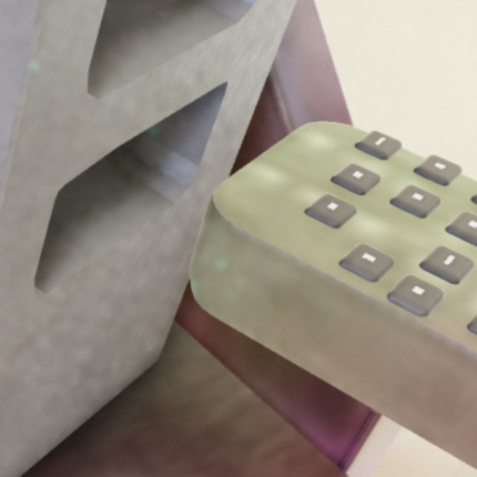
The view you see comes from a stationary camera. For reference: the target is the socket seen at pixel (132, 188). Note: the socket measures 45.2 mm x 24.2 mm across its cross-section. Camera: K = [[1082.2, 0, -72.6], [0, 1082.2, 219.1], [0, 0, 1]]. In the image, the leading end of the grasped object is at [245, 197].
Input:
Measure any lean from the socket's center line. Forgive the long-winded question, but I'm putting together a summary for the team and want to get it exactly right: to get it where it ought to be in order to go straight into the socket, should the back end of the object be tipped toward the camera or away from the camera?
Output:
Away
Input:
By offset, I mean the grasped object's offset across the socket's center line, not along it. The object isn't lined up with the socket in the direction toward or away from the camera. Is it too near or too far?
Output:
Too far
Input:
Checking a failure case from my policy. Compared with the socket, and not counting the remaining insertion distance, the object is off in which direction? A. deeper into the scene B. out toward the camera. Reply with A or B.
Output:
A
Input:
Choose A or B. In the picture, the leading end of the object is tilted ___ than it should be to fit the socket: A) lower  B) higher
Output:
A
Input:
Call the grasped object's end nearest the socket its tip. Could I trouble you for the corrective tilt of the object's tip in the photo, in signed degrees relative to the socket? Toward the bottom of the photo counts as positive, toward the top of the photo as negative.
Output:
-4°
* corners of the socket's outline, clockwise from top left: [59, 182], [230, 78], [189, 193], [27, 306]
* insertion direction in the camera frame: [-0.71, -0.52, 0.47]
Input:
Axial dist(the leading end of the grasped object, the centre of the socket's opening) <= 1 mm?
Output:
no
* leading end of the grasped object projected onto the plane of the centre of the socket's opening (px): [181, 158]
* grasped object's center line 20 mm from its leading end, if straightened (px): [358, 263]
